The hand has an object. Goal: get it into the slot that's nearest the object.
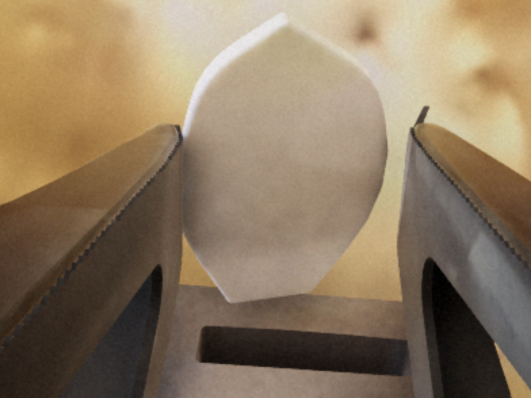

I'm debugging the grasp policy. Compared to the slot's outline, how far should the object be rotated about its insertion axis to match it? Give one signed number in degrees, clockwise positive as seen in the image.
10°
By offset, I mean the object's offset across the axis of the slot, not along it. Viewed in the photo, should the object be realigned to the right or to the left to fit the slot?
Right
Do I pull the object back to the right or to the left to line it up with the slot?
right
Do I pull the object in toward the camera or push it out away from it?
Pull it in toward the camera, 5 mm.
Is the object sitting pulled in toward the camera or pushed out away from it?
Pushed out away from the camera, 5 mm.
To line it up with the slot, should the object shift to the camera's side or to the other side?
the camera's side
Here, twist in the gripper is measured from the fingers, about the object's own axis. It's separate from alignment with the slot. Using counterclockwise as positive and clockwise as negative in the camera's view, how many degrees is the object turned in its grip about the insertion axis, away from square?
+10°
